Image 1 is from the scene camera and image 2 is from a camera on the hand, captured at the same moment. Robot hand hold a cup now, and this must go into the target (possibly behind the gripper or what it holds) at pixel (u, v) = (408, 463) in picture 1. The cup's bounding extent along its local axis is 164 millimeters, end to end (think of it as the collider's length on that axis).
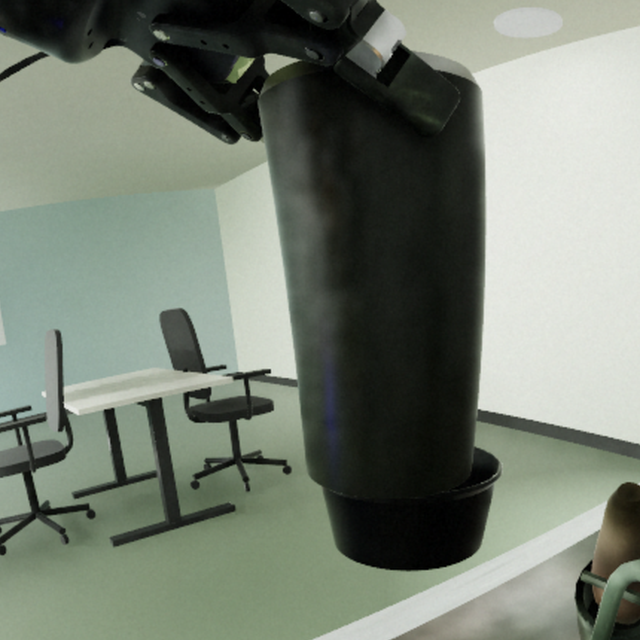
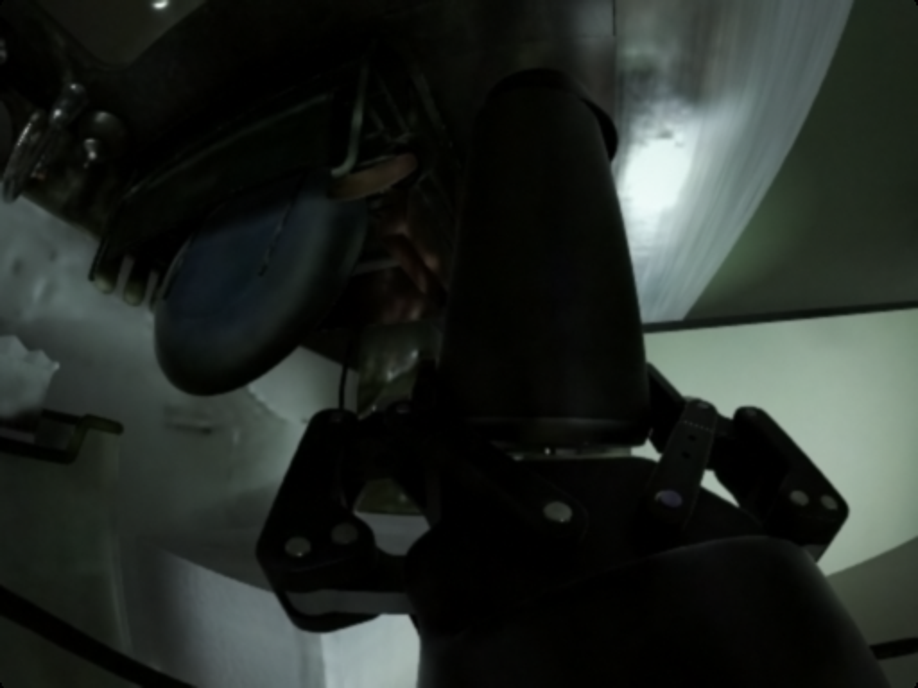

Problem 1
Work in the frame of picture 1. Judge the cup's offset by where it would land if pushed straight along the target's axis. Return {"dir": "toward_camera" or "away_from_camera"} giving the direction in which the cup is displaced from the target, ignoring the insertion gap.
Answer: {"dir": "toward_camera"}
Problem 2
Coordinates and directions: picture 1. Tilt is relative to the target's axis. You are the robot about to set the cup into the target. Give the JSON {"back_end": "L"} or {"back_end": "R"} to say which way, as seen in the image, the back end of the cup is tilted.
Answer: {"back_end": "R"}
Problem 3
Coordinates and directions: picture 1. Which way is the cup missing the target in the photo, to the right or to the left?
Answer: It's missing it to the left.
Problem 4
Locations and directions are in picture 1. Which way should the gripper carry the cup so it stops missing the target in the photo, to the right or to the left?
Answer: It should carry it to the right.
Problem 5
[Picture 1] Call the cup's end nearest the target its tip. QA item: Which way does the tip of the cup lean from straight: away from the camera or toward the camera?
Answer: The tip leans 3° away from the camera.
